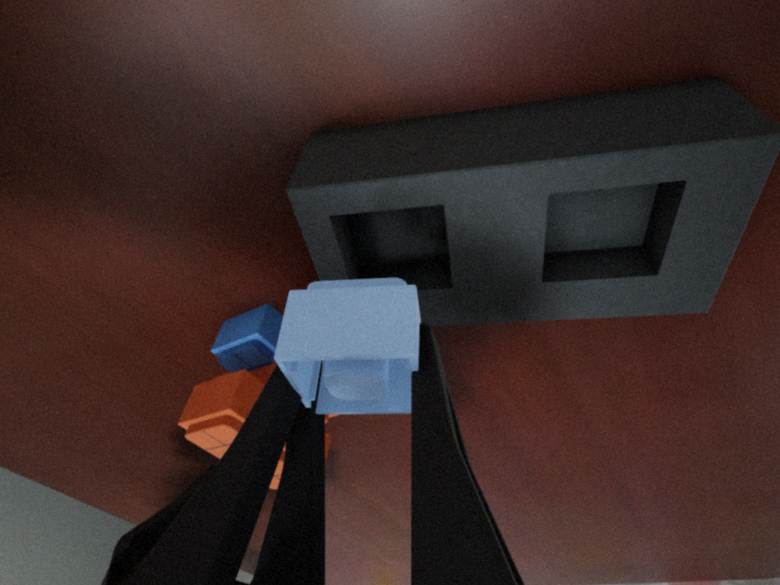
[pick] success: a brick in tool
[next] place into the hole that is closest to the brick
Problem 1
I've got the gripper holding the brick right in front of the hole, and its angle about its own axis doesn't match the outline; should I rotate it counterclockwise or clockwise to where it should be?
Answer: Rotate it 3° counterclockwise.

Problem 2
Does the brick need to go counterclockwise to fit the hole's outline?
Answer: Yes

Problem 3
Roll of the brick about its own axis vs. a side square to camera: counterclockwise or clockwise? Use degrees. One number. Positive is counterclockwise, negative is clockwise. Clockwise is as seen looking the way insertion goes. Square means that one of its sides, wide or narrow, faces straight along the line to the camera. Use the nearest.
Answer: 13

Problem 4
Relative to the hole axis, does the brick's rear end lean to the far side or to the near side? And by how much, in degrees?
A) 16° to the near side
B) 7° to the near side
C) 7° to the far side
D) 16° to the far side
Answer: C

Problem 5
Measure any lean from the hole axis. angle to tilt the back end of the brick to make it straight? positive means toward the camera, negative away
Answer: +7°

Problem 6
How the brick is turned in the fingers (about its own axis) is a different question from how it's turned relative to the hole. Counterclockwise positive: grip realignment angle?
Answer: +7°

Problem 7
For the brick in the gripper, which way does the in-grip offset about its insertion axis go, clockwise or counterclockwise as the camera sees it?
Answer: clockwise

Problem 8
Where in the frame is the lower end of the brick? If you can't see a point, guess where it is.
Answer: (363, 307)

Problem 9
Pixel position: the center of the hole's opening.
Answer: (394, 254)

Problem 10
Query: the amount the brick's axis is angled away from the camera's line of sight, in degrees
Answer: 55°

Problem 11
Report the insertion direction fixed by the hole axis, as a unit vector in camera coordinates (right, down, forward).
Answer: [0.09, -0.68, 0.73]

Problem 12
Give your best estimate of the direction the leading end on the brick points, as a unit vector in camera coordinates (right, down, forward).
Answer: [0.05, -0.77, 0.64]

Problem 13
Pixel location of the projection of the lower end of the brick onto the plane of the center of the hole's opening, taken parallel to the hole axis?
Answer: (372, 252)
